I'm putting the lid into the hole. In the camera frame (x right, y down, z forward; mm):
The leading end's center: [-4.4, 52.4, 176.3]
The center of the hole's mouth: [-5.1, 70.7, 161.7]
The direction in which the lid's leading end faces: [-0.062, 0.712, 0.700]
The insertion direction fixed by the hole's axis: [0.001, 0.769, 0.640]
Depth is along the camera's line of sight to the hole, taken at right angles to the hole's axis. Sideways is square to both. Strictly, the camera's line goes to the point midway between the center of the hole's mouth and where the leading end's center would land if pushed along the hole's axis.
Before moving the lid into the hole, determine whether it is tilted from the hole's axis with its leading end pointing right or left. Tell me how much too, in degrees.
3° left
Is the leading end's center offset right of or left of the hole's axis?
right
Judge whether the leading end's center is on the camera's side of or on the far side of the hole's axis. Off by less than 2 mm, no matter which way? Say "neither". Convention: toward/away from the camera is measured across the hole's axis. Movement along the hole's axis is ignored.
far side
